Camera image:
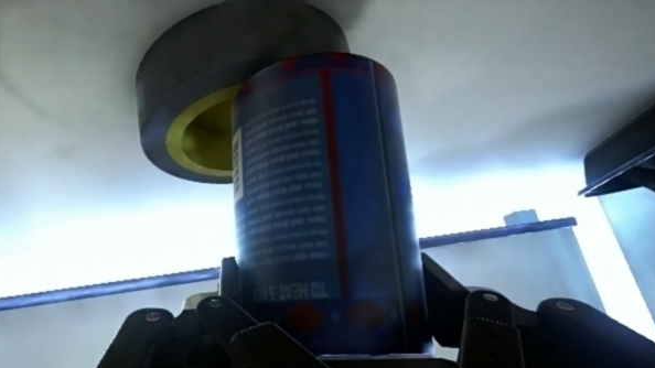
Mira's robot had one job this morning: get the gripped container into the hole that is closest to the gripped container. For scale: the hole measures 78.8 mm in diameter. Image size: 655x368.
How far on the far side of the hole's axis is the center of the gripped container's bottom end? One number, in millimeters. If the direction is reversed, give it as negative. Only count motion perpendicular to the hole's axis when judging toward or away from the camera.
-30
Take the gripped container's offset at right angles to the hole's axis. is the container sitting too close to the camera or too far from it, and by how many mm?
too close to the camera, 30 mm
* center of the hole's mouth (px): [252, 137]
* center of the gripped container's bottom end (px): [311, 107]
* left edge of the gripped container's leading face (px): [233, 117]
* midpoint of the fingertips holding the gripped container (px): [317, 266]
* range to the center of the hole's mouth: 21.9 cm
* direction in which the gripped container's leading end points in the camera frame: [-0.03, -0.97, 0.24]
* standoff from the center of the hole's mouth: 9 mm
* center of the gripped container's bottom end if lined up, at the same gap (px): [255, 152]
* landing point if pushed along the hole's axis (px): [307, 90]
